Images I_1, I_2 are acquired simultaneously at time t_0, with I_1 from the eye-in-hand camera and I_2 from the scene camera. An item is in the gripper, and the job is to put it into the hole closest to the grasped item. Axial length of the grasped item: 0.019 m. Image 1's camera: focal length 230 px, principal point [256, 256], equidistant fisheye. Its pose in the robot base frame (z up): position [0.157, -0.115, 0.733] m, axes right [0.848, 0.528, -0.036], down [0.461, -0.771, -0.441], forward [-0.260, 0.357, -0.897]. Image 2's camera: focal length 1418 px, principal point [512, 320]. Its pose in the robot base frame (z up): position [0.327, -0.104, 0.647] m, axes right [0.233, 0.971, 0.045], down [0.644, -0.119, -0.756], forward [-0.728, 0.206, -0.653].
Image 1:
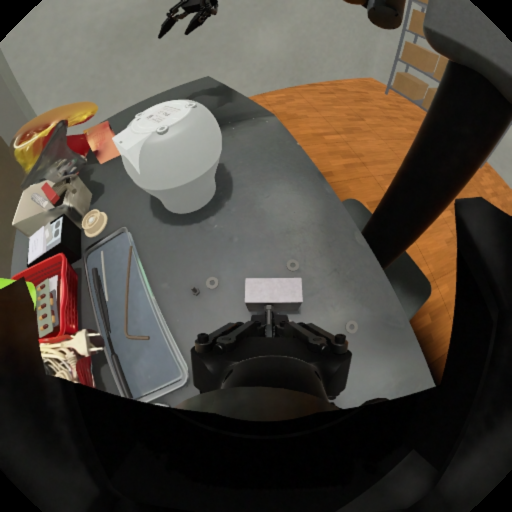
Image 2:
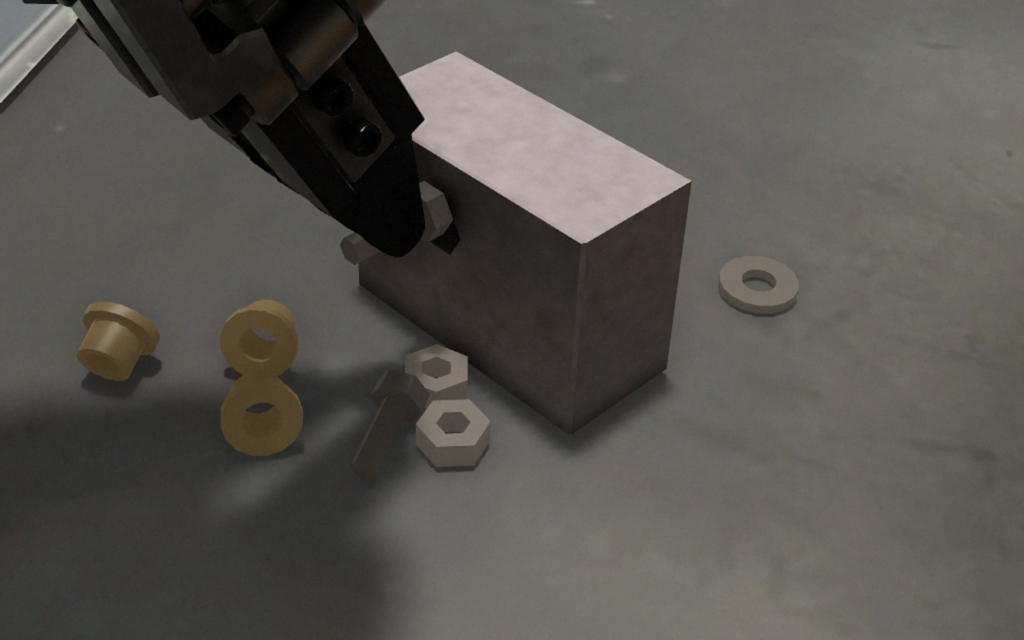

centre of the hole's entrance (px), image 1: [268, 306]
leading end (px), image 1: [268, 306]
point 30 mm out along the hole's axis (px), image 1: [268, 334]
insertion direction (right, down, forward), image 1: [0.02, -0.90, 0.44]
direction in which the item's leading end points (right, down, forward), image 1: [0.02, -0.90, 0.44]
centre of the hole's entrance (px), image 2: [439, 226]
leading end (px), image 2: [433, 207]
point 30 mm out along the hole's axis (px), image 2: [304, 298]
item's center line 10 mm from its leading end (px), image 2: [390, 230]
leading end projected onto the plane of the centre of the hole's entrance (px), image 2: [439, 204]
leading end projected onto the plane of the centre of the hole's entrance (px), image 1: [268, 305]
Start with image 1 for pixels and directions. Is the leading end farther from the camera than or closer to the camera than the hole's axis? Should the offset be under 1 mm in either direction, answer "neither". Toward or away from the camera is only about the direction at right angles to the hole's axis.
closer
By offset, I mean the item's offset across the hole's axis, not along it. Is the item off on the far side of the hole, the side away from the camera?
No
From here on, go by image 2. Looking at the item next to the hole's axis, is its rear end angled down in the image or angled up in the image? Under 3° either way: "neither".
neither
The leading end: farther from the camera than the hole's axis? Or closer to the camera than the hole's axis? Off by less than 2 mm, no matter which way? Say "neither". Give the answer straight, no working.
closer
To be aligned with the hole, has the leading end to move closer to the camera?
no
